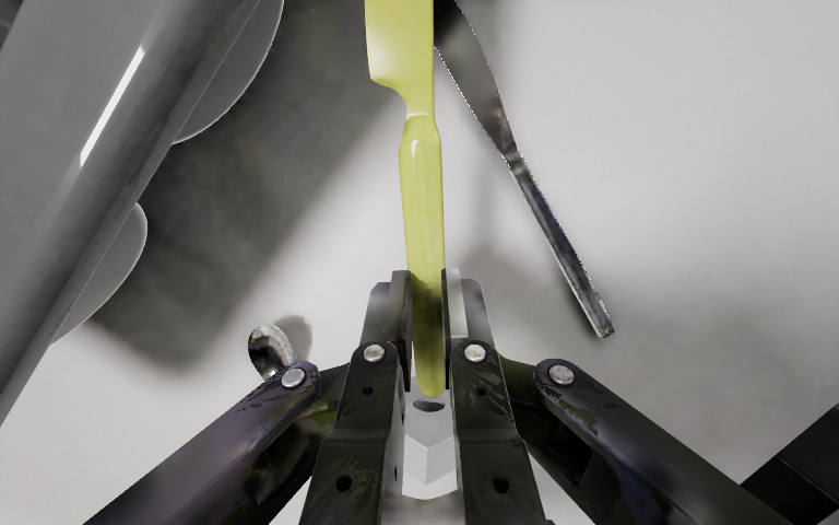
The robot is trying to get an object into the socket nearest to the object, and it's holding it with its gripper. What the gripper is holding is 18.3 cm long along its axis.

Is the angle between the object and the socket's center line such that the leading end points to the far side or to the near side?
near side
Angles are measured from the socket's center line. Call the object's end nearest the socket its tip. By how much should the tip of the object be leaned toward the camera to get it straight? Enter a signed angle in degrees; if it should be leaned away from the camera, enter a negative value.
-5°
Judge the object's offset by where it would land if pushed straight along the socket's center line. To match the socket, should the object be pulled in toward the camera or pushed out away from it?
Pushed out
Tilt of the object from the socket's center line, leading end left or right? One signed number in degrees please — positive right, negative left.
5
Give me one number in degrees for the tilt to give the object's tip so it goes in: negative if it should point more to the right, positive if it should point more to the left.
+5°
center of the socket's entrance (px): (429, 404)
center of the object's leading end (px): (432, 391)
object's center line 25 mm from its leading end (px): (429, 344)
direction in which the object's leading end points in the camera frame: [0.05, 0.92, 0.39]
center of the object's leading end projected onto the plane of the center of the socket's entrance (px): (430, 422)
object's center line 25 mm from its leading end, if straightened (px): (434, 347)
